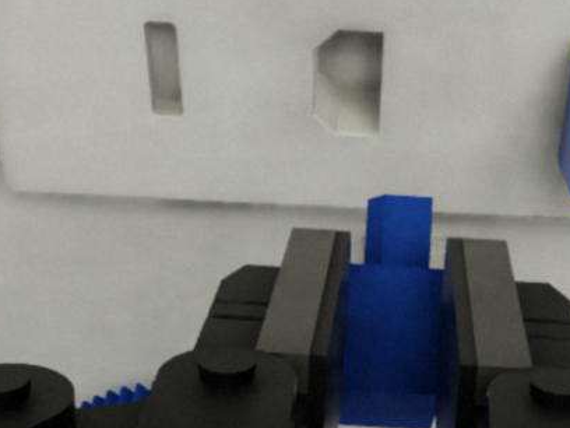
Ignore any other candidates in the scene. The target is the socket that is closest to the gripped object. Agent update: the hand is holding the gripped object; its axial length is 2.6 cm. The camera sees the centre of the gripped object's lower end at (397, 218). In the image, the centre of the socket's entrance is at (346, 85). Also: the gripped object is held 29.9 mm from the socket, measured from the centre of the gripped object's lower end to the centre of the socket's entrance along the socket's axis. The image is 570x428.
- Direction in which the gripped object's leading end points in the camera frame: [0.06, -0.96, 0.29]
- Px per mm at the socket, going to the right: 6.8
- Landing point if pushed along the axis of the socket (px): (403, 84)
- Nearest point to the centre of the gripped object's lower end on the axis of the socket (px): (334, 218)
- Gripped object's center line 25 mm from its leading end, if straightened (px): (392, 357)

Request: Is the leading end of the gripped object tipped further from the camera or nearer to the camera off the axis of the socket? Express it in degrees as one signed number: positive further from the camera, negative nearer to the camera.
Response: -28

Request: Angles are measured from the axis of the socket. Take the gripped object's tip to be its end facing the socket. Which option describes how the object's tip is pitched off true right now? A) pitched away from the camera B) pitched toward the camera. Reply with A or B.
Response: B

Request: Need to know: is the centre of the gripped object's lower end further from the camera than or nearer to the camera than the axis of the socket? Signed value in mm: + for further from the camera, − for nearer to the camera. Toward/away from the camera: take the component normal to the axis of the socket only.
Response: -0.7

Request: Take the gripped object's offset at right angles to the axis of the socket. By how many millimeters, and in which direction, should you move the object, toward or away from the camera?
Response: 0.7 mm away from the camera
